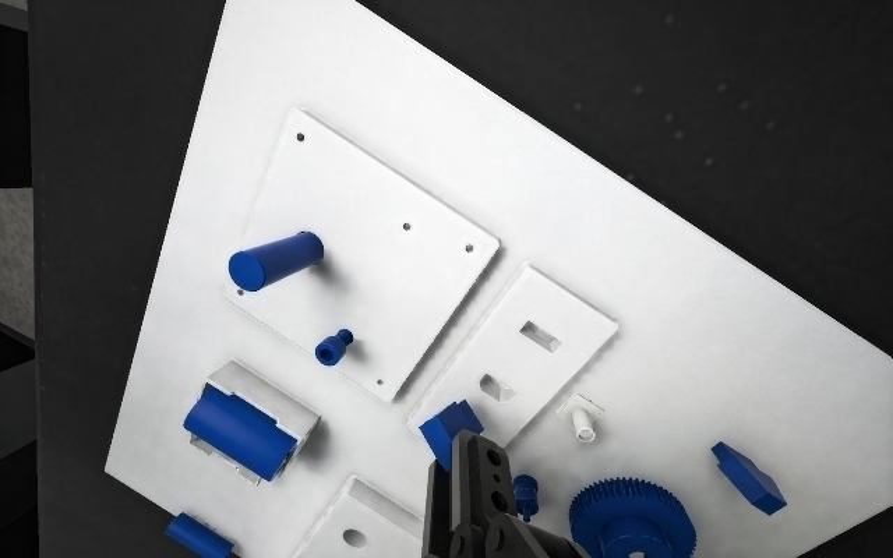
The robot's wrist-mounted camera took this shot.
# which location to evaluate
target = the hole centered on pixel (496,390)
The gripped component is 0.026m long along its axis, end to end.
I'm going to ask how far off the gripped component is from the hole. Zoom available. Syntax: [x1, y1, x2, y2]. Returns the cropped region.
[410, 340, 570, 500]
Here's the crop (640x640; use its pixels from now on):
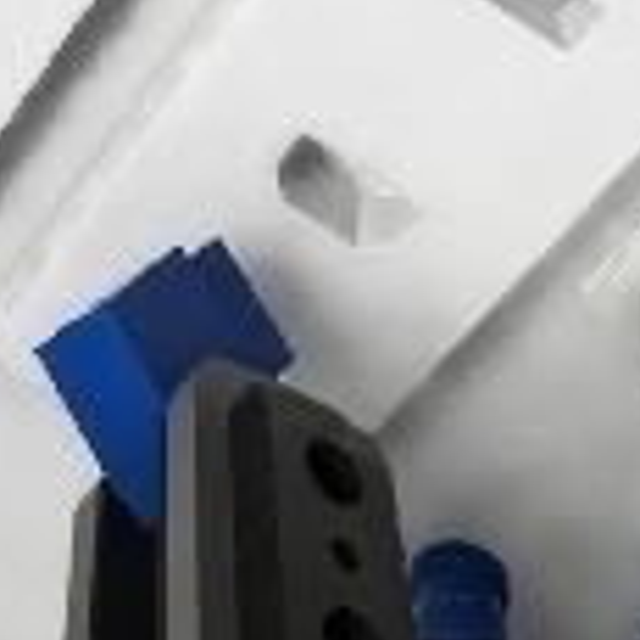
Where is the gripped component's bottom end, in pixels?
(234, 310)
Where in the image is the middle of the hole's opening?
(342, 200)
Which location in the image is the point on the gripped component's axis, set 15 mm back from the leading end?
(174, 367)
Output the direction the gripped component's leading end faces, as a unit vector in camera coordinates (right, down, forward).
[0.51, -0.06, 0.86]
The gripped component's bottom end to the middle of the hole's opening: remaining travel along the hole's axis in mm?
13.5 mm
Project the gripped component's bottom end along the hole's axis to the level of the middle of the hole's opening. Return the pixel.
(246, 238)
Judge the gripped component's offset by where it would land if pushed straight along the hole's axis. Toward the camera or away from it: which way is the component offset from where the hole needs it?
Away
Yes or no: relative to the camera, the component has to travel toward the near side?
Yes
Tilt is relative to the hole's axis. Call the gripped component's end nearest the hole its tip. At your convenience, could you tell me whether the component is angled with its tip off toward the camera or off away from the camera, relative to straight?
Away
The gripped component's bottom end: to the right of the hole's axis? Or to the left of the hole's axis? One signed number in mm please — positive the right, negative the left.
-11.6
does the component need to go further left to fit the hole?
no
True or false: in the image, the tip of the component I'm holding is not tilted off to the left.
True
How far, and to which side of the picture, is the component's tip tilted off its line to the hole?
21° to the right
